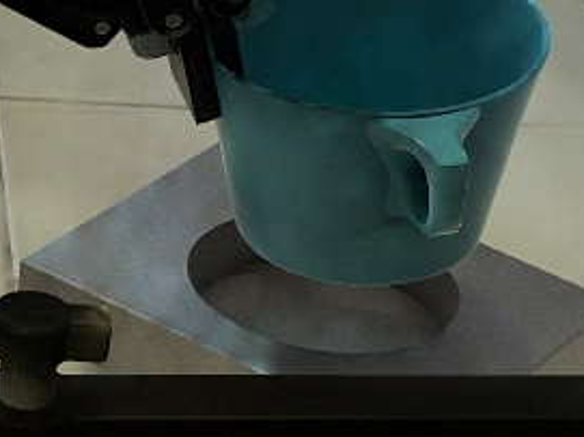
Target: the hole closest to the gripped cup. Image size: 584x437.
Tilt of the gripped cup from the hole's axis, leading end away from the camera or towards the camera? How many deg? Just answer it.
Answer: 1 deg away

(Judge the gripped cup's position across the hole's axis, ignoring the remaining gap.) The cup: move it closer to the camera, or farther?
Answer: Farther

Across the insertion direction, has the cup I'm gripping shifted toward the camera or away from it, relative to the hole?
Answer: It has shifted toward the camera.

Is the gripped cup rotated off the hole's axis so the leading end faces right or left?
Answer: right

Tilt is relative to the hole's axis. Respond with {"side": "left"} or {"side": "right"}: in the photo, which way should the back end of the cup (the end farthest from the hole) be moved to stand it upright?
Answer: {"side": "right"}

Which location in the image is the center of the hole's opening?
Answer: (324, 279)

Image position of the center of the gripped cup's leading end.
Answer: (358, 227)

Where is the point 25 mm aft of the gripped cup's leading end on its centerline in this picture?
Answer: (362, 150)

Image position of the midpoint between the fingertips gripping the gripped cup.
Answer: (213, 95)

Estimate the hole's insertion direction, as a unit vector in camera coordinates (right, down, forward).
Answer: [-0.14, 0.81, 0.56]

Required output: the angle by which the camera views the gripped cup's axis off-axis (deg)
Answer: 59

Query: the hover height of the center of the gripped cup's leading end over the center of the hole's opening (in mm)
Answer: 24

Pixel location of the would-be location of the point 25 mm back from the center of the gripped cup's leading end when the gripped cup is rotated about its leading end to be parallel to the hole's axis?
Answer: (370, 150)

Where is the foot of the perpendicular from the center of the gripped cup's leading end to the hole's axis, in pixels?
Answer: (335, 207)

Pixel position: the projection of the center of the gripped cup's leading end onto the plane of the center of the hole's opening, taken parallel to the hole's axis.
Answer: (347, 300)

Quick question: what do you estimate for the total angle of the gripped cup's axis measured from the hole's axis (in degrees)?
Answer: 5
